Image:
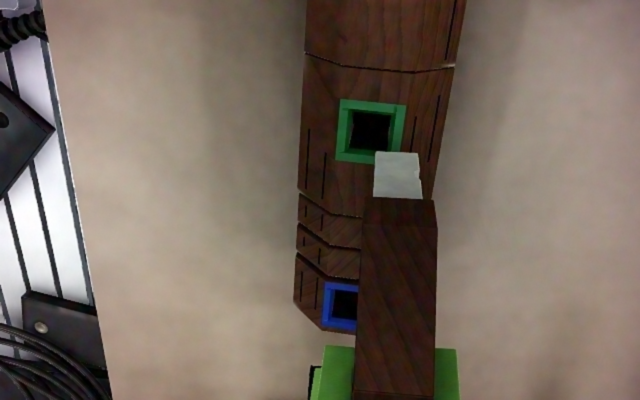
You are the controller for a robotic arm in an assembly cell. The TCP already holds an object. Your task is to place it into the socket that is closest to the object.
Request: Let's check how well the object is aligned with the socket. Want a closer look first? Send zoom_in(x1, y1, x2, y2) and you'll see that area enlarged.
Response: zoom_in(280, 50, 490, 260)
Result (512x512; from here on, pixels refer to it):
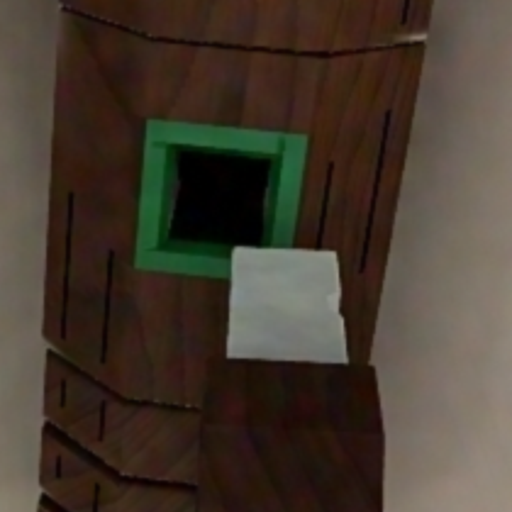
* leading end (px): (281, 281)
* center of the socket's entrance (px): (218, 204)
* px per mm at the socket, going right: 7.5
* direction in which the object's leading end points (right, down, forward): [0.11, -0.51, 0.85]
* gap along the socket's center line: 17.7 mm
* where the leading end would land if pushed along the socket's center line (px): (281, 230)
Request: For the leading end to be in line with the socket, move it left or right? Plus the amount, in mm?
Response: left, 8.7 mm
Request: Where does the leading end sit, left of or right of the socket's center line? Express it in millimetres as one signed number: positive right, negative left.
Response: 8.7
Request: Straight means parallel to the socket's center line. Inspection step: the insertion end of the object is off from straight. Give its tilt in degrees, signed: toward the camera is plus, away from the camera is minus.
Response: 5°
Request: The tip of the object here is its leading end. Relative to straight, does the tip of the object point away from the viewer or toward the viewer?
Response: toward
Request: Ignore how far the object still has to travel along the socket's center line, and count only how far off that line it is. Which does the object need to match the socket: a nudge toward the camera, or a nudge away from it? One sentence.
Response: It needs a nudge toward the camera.
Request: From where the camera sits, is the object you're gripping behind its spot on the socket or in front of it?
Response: Behind
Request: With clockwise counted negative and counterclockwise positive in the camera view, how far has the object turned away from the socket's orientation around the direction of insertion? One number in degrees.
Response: +4°
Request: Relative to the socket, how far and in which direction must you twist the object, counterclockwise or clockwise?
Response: Twist it 4° clockwise.
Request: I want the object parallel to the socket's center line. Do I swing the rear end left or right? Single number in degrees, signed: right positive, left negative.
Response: -1
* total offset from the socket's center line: 9.2 mm
